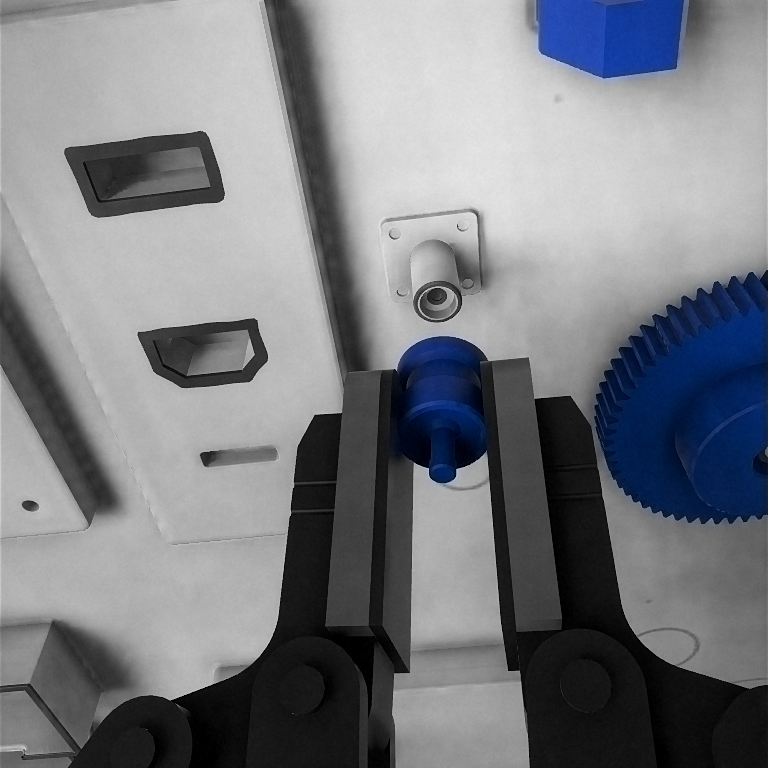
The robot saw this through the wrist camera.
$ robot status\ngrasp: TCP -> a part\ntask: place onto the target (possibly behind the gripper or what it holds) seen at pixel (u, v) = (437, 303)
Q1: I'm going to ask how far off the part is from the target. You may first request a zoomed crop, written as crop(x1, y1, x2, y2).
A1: crop(310, 290, 570, 550)
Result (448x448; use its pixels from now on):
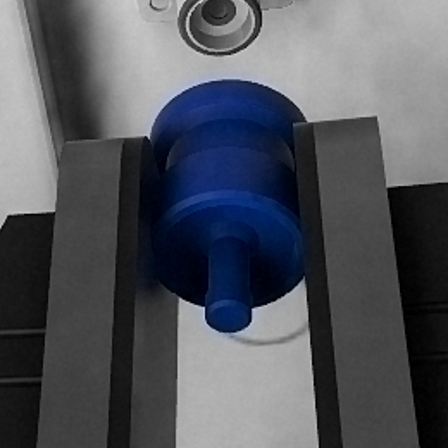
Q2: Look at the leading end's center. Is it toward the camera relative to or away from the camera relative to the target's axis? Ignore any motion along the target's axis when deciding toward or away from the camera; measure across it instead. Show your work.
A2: Leading end at (230, 142), target at (220, 23)
Gap along the axis ≈ 17.0 mm
Pushed straight on, it lands at (218, 37)
Its miss has a component of 13.3 px away from the camera
Scale that way ≈ 8.39 px/mm
Offset = 13.3 / 8.39 = 1.6 mm
Answer: away
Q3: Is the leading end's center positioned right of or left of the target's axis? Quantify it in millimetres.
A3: left, 0.4 mm
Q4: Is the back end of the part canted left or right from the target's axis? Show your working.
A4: Leading end at (230, 142)
20 mm back along its center line: (228, 299)
If it were straight, that would be at (249, 299)
The difference has a component of 20.3 px left
At about 12.78 px/mm, that's 20.3 / 12.78 = 1.6 mm
Its back end leans asin(1.6 / 20) = 5° that way, so its leading end points right
Answer: left
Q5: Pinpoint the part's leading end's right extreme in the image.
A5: (311, 136)
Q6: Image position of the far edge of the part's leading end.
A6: (237, 202)
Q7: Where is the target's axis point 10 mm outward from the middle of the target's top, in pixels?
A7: (227, 82)
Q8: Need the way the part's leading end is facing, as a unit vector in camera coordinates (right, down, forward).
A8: [0.07, -0.63, 0.77]
